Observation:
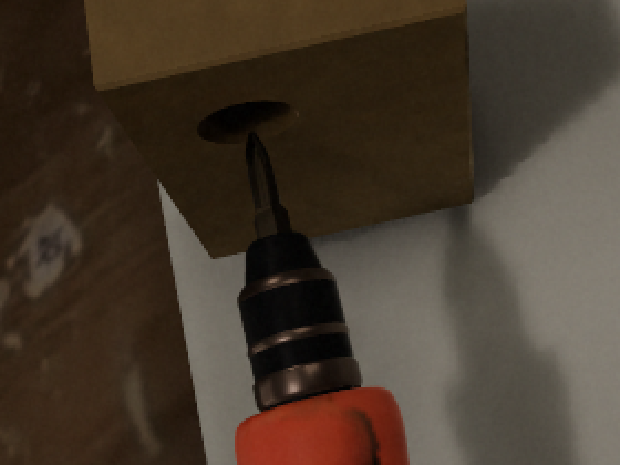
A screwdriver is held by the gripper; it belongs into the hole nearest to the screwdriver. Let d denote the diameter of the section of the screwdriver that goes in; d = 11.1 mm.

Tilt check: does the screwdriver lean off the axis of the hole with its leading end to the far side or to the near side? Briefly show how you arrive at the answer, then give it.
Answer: Leading end at (251, 132)
30 mm back along its center line: (310, 395)
If it were straight, that would be at (296, 395)
The difference has a component of 4.6 px to the far side
At about 1.95 px/mm, that's 4.6 / 1.95 = 2.4 mm
Its rear end leans asin(2.4 / 30) = 5° that way, so its leading end points to the near side
=> near side

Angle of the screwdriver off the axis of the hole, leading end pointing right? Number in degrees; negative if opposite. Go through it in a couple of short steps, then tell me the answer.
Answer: Leading end at (251, 132)
30 mm back along its center line: (310, 395)
If it were straight, that would be at (296, 395)
The difference has a component of 13.3 px right
At about 9.51 px/mm, that's 13.3 / 9.51 = 1.4 mm
Its rear end leans asin(1.4 / 30) = 3° that way, so its leading end points left
=> -3

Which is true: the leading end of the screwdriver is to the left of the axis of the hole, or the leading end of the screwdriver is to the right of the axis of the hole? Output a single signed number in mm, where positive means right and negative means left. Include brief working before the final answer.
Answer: Leading end at (251, 132), hole at (247, 122)
Gap along the axis ≈ 1.4 mm
Pushed straight in, it lands at (249, 121)
Its miss has a component of 2.3 px right
Scale that way ≈ 8.69 px/mm
Offset = 2.3 / 8.69 = 0.3 mm
=> 0.3

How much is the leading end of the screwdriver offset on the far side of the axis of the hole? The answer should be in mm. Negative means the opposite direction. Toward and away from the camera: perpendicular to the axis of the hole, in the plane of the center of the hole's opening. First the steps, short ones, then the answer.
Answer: Leading end at (251, 132), hole at (247, 122)
Gap along the axis ≈ 1.4 mm
Pushed straight in, it lands at (249, 121)
Its miss has a component of 0.8 px to the near side
Scale that way ≈ 3.38 px/mm
Offset = 0.8 / 3.38 = 0.2 mm
=> -0.2
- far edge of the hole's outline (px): (251, 141)
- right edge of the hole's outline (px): (298, 113)
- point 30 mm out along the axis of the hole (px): (292, 382)
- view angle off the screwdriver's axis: 72°
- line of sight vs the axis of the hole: 67°
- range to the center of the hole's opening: 15.5 cm
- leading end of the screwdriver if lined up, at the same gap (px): (249, 134)
